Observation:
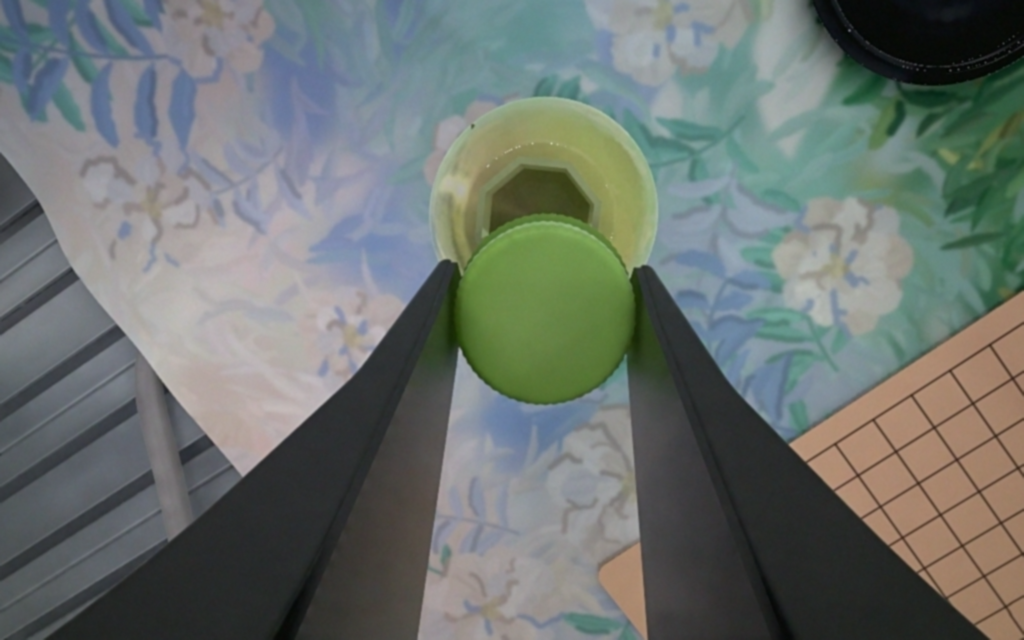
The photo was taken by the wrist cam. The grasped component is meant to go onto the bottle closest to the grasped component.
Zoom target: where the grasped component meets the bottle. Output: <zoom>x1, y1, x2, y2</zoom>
<zoom>280, 0, 770, 490</zoom>
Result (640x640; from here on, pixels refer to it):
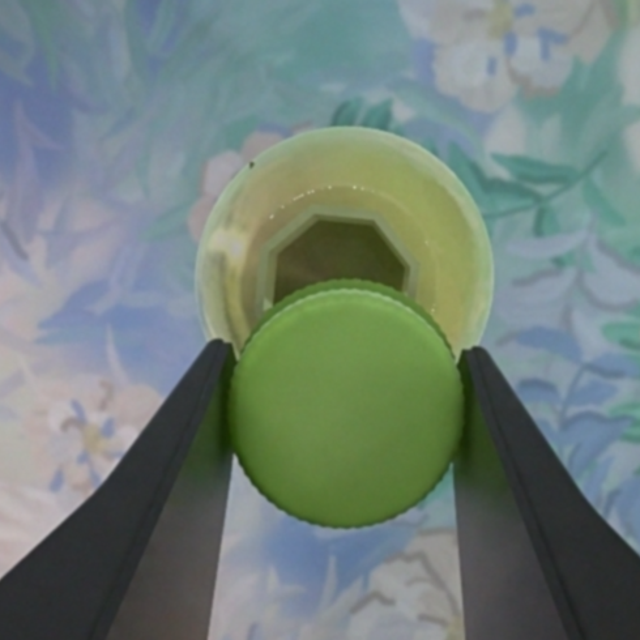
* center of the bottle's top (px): (336, 289)
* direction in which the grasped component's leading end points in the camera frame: [0.05, -0.18, 0.98]

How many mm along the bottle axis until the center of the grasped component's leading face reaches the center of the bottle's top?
Can't tell exactly when looking along the axis: about 5 to 20 mm. A side view would settle it.
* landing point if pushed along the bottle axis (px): (346, 383)
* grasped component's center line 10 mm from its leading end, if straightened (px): (344, 404)

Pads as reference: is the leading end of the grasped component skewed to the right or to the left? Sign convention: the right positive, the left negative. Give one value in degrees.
0

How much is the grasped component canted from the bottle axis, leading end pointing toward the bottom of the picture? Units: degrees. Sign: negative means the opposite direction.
-1

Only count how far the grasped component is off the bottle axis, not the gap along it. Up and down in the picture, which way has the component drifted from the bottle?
Down

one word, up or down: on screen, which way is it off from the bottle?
down

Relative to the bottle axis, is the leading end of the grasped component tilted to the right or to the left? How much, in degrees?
left, 1°
